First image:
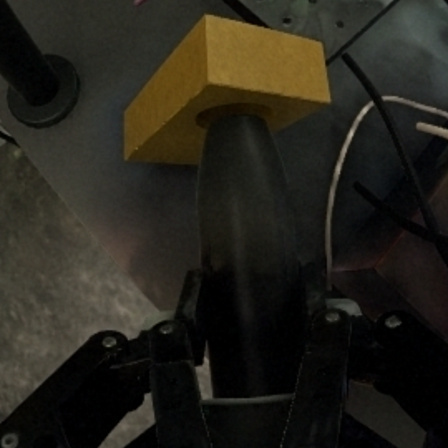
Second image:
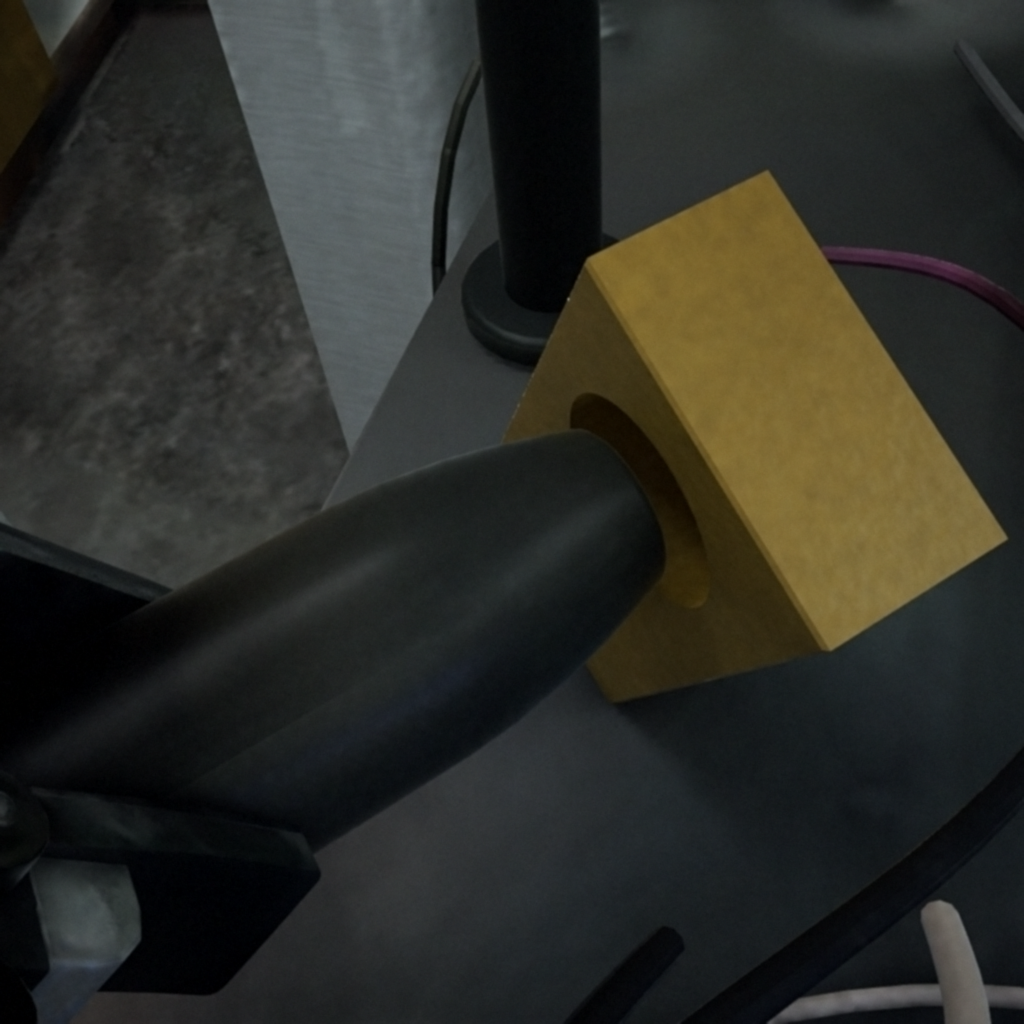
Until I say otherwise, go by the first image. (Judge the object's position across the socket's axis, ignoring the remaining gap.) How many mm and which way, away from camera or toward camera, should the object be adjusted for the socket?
2.5 mm away from the camera.
